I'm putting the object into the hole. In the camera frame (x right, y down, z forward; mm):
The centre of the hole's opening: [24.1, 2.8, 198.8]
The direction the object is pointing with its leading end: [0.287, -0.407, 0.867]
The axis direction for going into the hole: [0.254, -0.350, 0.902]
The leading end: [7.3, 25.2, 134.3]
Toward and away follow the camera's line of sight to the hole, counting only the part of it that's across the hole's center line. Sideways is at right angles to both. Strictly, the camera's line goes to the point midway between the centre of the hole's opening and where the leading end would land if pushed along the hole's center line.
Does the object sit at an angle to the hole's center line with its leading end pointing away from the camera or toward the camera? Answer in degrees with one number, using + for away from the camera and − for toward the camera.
-4
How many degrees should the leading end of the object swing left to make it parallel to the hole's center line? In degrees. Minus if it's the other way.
+1
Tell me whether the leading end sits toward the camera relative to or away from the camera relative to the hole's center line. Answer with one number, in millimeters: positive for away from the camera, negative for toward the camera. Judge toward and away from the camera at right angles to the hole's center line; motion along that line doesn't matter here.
-2.7
